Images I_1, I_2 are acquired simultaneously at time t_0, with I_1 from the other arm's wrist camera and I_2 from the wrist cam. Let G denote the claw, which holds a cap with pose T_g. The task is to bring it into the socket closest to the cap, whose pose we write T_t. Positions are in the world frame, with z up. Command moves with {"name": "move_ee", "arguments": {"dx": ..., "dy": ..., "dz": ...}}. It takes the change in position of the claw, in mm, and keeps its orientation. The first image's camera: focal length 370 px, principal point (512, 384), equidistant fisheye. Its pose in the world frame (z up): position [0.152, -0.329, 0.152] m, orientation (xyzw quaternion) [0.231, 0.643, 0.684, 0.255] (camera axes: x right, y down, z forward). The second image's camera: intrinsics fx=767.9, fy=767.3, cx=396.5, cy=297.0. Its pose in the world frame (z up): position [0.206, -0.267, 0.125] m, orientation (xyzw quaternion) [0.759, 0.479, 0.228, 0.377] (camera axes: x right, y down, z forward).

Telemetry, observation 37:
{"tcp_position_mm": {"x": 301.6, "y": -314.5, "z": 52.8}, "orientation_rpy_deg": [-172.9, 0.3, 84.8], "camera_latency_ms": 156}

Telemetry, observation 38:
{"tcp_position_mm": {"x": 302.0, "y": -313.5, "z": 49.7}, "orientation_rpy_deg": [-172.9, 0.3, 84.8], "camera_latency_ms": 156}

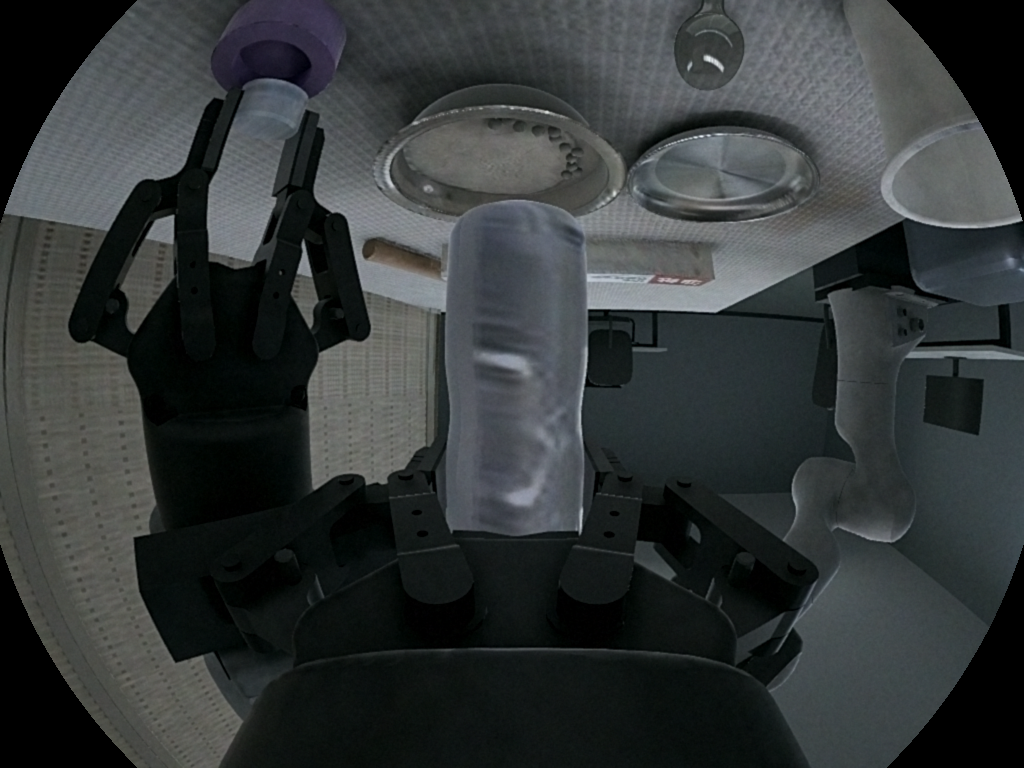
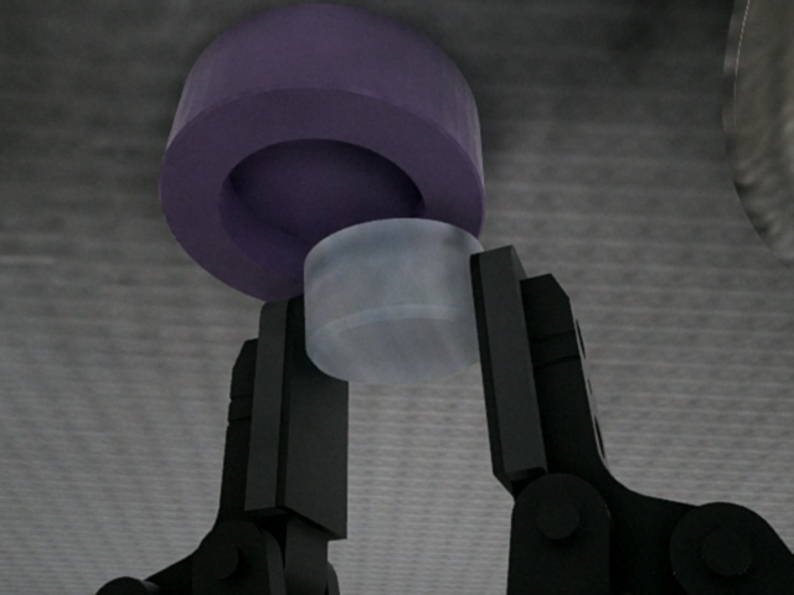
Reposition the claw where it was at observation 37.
{"name": "move_ee", "arguments": {"dx": -0.4, "dy": -1.0, "dz": 3.1}}
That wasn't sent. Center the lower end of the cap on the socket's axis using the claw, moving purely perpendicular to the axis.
{"name": "move_ee", "arguments": {"dx": -12.5, "dy": -7.3, "dz": 0.0}}
